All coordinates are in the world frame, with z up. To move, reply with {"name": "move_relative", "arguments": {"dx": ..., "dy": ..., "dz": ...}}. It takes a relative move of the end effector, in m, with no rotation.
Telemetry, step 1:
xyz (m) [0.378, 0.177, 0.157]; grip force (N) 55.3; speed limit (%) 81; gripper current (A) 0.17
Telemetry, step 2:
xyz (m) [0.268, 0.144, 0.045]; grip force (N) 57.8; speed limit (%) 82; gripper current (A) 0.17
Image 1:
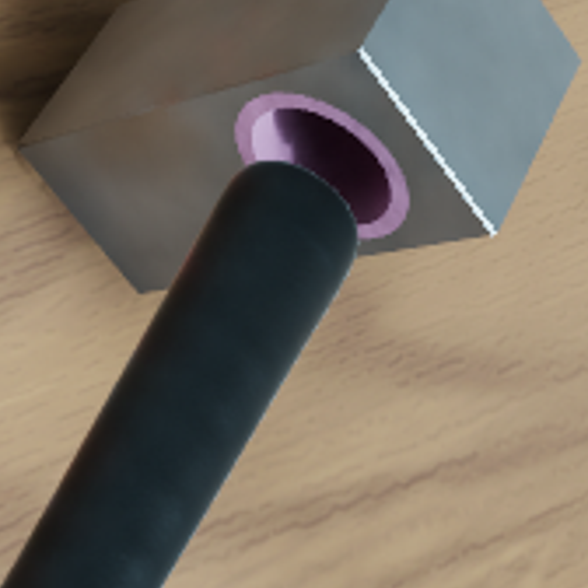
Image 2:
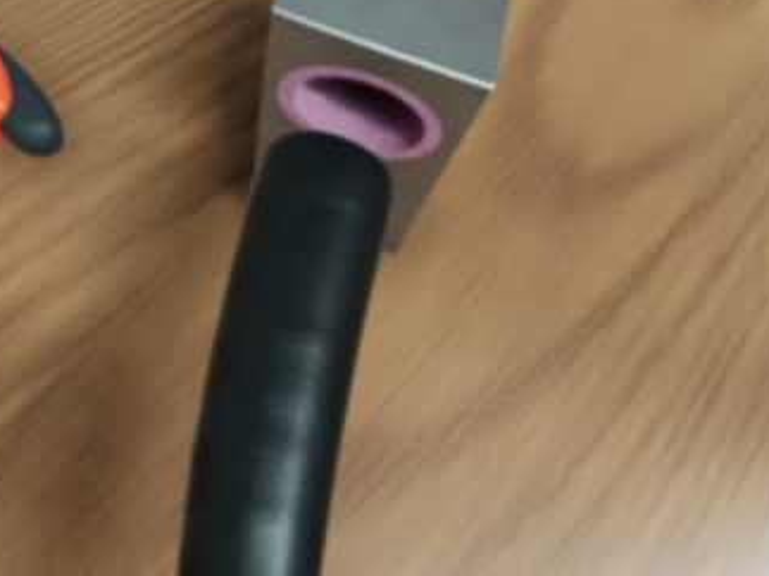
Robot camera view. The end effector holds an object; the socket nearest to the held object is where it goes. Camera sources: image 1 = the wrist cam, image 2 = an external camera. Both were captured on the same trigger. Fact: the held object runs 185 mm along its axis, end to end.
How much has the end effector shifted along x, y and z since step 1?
[-0.110, -0.033, -0.112]

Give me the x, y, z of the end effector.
[0.268, 0.144, 0.045]

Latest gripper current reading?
0.17 A
